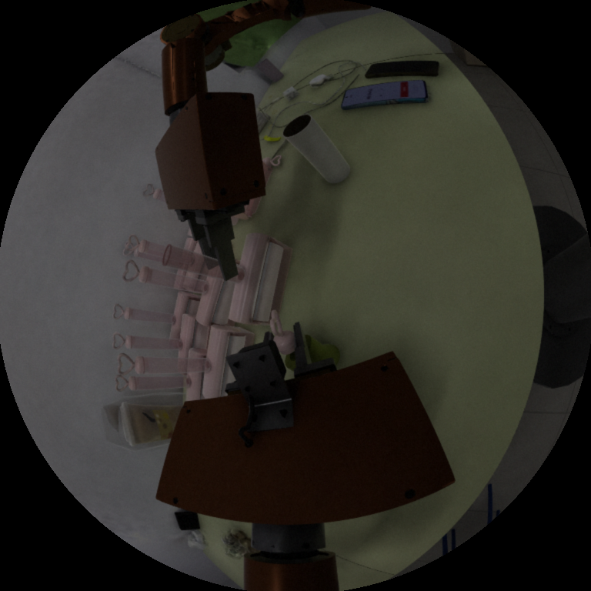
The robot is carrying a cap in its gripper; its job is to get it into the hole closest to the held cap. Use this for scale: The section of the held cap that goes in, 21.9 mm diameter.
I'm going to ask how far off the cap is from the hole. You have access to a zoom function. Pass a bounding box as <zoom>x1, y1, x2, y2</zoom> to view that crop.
<zoom>240, 300, 340, 400</zoom>
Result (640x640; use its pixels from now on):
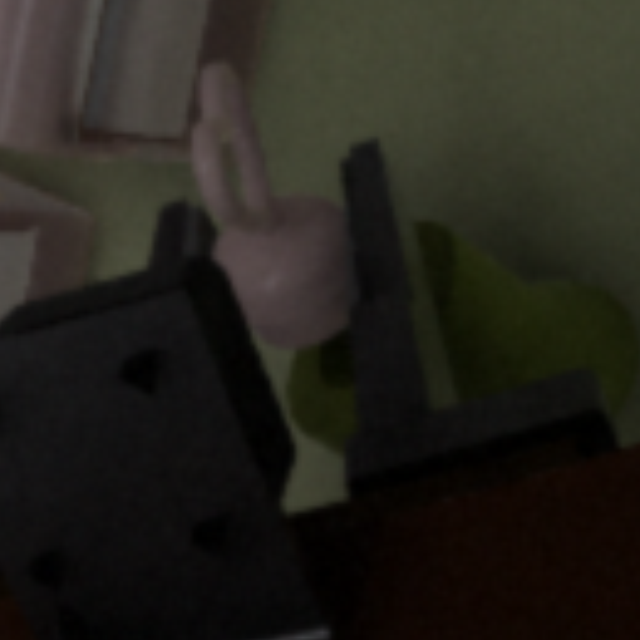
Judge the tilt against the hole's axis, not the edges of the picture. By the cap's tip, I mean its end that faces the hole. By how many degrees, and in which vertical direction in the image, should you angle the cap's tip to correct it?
22° up
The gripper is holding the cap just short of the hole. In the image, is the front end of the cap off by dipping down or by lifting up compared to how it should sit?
down
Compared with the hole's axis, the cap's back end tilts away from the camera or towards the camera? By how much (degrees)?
17° towards
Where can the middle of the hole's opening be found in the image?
(368, 325)
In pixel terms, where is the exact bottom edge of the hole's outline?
(326, 385)
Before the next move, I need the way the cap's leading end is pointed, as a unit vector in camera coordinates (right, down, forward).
[0.35, 0.83, 0.43]
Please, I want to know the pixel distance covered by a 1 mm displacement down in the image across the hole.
6.4
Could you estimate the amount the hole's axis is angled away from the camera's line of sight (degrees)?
63
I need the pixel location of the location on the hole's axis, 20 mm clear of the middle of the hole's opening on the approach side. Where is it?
(269, 258)
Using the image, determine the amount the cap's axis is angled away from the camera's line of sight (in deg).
52
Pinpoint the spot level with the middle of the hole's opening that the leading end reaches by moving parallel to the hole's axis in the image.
(364, 341)
